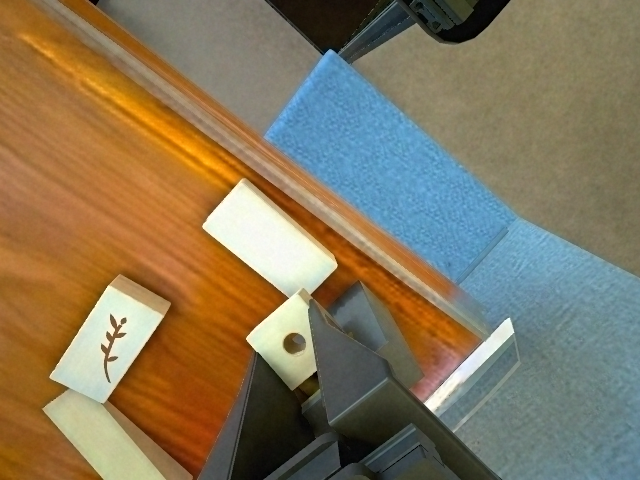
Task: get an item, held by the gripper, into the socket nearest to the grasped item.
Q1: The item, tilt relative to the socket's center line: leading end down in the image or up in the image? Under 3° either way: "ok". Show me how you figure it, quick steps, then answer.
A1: Leading end at (319, 363)
30 mm back along its center line: (274, 311)
If it were straight, that would be at (270, 321)
The difference has a component of 9.9 px up in the image
At about 2.39 px/mm, that's 9.9 / 2.39 = 4.1 mm
Its tail end leans asin(4.1 / 30) = 8° that way, so its leading end points down in the image
=> Down

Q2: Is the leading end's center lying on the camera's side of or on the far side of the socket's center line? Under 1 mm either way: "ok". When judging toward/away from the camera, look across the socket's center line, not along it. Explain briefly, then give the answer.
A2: Leading end at (319, 363), socket at (321, 373)
Gap along the axis ≈ 3.5 mm
Pushed straight in, it lands at (325, 368)
Its miss has a component of 0.1 px towards the camera
Scale that way ≈ 1.1 px/mm
Offset = 0.1 / 1.1 = 0.1 mm
=> ok

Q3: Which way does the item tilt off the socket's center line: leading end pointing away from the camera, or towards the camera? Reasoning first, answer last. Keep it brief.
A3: If it were straight, the item would be seen about 63° from end-on
It's seen about 78° from end-on
Its tail end leans 78 - 63 = 15° away from the camera, so its leading end points towards the camera
=> Towards

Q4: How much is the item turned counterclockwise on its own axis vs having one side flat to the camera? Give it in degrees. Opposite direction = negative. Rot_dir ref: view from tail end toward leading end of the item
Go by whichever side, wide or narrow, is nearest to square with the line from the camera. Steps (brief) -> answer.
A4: Across its leading end, its midline runs from (294, 384) to (346, 342)
Square to the camera, that would run from (293, 388) to (345, 339)
So it's rolled about 19° clockwise
=> -19

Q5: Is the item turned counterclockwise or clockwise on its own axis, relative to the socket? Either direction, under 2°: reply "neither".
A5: neither

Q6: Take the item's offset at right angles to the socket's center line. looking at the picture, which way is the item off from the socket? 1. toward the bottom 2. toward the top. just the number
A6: 2

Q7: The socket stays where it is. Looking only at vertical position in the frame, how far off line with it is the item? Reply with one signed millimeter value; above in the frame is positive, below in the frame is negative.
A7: +2.6 mm

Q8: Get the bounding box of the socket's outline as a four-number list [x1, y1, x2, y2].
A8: [293, 338, 352, 409]

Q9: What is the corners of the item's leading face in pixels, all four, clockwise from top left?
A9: (297, 377), (347, 336), (345, 348), (291, 392)

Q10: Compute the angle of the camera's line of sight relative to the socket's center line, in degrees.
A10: 62

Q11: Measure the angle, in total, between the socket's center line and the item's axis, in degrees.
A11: 17
